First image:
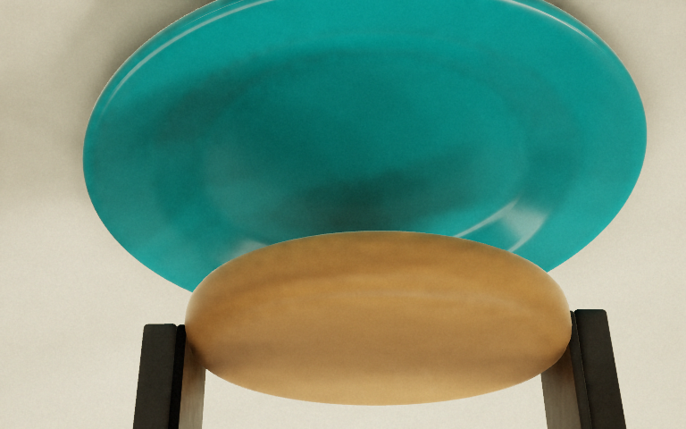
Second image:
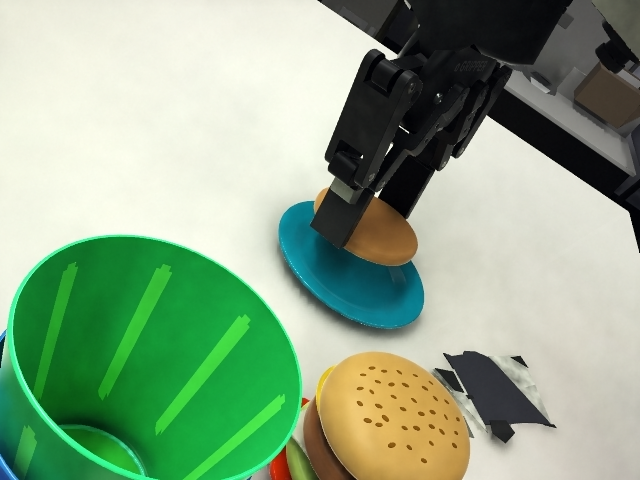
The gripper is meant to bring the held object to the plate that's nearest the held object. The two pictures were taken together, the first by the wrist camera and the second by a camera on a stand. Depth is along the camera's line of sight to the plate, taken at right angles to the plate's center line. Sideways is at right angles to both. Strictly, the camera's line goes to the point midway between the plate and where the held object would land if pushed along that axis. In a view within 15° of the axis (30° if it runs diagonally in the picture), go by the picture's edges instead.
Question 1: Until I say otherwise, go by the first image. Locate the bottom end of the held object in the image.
(375, 307)

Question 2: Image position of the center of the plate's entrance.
(367, 201)

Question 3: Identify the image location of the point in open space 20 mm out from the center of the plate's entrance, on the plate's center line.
(373, 297)

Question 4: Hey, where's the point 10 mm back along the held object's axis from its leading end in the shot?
(376, 362)

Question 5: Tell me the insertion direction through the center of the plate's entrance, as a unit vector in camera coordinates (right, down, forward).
[-0.03, -0.82, 0.57]

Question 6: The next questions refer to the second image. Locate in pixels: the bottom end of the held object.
(362, 231)

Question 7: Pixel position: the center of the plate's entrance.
(354, 259)

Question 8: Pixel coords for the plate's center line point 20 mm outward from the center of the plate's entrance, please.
(371, 236)

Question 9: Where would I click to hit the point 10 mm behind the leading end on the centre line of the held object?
(370, 217)

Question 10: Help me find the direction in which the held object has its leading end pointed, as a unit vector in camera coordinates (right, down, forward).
[-0.44, 0.76, 0.48]

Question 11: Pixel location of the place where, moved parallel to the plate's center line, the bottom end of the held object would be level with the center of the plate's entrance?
(346, 252)

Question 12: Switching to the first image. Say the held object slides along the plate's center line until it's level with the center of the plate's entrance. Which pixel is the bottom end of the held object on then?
(369, 221)

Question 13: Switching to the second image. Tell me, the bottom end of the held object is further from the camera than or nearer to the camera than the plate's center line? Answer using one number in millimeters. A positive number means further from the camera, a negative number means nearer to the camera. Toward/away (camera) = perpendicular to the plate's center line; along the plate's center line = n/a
0.9

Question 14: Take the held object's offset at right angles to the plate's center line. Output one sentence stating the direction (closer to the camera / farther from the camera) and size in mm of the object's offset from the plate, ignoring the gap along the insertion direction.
The object is 0.9 mm farther from the camera.

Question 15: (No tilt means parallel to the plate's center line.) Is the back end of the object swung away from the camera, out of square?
Yes

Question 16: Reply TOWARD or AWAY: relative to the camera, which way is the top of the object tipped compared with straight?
AWAY
